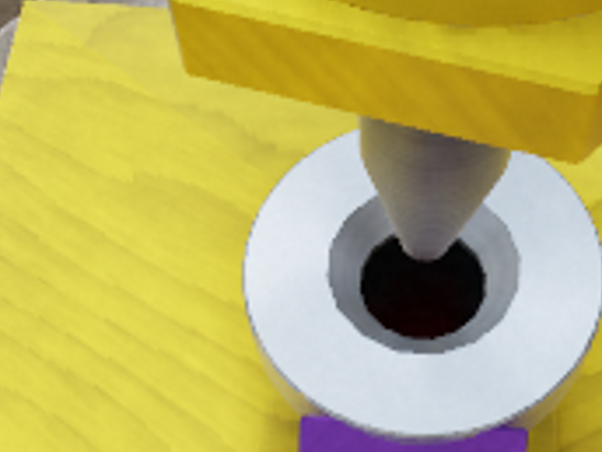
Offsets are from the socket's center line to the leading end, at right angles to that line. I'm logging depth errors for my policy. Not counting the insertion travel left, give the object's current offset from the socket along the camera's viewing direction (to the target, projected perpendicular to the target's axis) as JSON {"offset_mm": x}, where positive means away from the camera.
{"offset_mm": -2}
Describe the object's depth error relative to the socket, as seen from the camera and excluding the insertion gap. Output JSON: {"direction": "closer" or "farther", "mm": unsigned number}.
{"direction": "closer", "mm": 2}
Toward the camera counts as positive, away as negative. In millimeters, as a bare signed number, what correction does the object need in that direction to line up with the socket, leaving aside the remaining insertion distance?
-2
